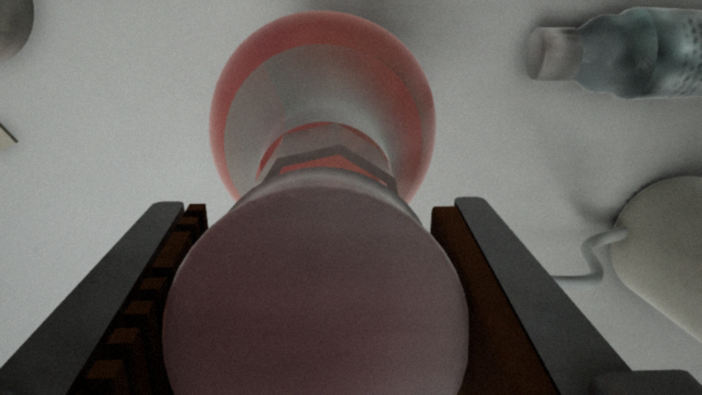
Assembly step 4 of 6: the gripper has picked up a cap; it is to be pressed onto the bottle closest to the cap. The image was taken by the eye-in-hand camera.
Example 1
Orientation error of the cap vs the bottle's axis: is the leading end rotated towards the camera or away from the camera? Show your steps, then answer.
If it were straight, the cap would be seen about 26° from end-on
It's seen about 14° from end-on
Its tail end leans 26 - 14 = 12° towards the camera, so its leading end points away from the camera
So: Away
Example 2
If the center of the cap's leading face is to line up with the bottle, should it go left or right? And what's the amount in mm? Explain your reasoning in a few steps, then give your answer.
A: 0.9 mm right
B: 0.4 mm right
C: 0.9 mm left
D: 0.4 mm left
Leading end at [321, 283], bottle at [326, 223]
Gap along the axis ≈ 9.8 mm
Pushed straight on, it lands at [321, 254]
Its miss has a component of 6.1 px left
Scale that way ≈ 6.63 px/mm
Offset = 6.1 / 6.63 = 0.9 mm
So: A
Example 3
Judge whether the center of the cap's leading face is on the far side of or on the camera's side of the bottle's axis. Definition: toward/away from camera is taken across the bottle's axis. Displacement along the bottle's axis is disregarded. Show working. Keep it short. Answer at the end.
Leading end at [321, 283], bottle at [326, 223]
Gap along the axis ≈ 9.8 mm
Pushed straight on, it lands at [321, 254]
Its miss has a component of 30.9 px away from the camera
Scale that way ≈ 6.17 px/mm
Offset = 30.9 / 6.17 = 5.0 mm
So: Far side
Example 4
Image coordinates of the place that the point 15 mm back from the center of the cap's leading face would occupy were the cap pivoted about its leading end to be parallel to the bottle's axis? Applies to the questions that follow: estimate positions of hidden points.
[322, 344]
